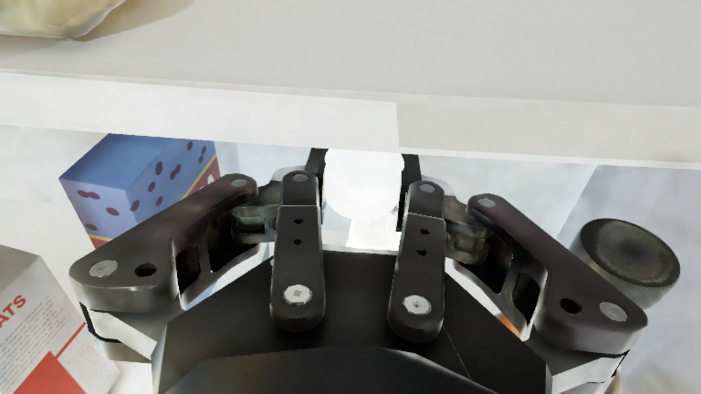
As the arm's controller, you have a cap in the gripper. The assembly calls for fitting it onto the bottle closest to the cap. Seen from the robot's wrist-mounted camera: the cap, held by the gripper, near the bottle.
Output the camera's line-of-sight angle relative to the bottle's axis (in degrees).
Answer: 44°
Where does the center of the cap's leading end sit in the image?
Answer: (361, 190)
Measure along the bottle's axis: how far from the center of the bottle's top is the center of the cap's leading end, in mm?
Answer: 23.7 mm
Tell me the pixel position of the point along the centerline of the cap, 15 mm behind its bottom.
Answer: (364, 164)
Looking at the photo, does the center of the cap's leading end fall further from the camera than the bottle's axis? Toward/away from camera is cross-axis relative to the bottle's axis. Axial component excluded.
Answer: no
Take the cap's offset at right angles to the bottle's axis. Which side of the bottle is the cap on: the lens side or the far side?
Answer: the lens side
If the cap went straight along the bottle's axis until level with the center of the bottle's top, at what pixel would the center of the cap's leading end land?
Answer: (357, 231)
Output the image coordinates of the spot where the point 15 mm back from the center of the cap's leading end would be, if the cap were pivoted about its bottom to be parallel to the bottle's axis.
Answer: (364, 160)
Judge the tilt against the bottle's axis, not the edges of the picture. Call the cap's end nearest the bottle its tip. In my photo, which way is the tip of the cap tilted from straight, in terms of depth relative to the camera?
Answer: Away from the camera
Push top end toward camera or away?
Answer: away
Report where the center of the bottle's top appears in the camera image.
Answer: (376, 228)
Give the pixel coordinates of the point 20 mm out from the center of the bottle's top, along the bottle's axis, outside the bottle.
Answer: (381, 195)
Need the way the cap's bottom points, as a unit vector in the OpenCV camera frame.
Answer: [-0.05, 0.65, 0.76]
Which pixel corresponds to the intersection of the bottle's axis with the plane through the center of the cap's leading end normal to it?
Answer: (382, 188)
